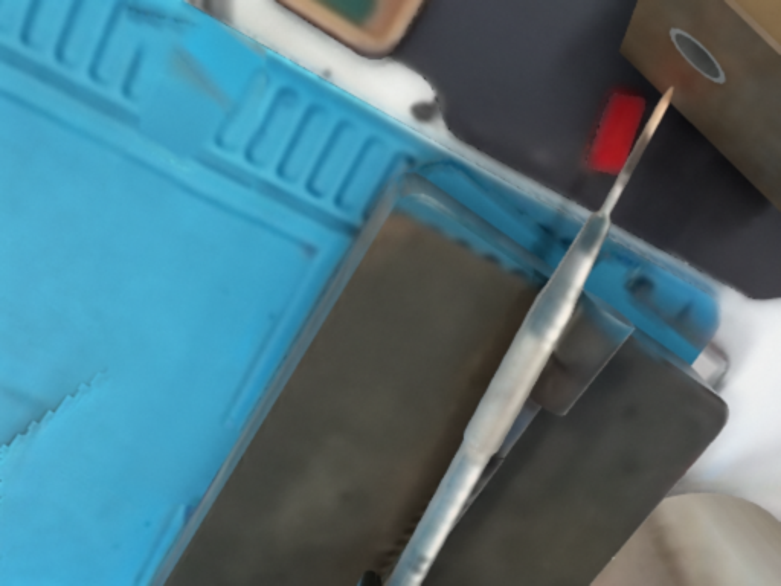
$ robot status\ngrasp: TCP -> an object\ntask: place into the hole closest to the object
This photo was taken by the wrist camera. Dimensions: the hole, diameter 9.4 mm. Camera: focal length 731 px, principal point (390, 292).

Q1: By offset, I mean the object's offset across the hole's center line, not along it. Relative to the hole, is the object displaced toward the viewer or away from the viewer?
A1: Away from the viewer
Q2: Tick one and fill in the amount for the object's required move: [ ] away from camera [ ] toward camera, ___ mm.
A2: Toward camera, 8 mm
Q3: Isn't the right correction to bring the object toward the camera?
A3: Yes
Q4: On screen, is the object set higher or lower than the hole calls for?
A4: lower
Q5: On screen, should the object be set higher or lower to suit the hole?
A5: higher
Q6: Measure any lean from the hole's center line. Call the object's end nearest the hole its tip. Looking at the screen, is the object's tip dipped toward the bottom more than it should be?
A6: No
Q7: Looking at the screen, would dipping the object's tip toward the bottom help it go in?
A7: Yes
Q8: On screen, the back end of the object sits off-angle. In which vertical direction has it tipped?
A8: Down
